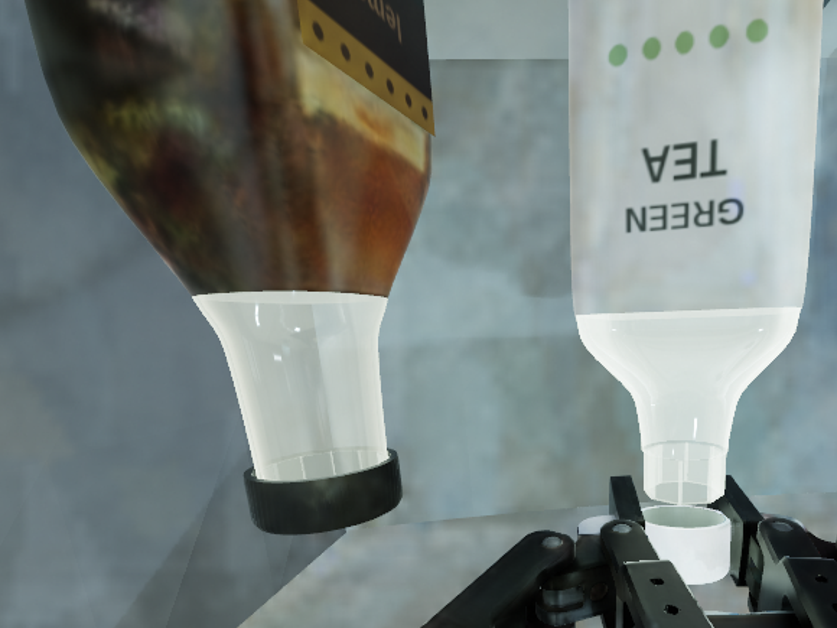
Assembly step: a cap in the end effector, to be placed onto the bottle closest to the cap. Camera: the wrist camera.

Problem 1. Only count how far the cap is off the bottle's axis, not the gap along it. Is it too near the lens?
Yes
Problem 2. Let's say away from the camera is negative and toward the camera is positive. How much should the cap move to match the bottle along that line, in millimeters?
-2 mm
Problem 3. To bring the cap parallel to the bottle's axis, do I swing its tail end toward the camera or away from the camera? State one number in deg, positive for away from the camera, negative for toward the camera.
7
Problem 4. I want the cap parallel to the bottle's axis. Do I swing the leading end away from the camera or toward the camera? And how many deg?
Toward, 7°
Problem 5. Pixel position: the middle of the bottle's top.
(683, 491)
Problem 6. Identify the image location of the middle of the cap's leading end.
(681, 516)
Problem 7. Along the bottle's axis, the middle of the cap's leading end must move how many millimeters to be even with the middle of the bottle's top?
7 mm
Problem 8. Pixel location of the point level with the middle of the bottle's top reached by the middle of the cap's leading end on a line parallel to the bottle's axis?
(681, 494)
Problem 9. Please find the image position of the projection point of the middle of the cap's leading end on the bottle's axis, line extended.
(682, 513)
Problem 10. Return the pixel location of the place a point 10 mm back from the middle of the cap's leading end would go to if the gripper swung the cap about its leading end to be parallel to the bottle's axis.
(680, 545)
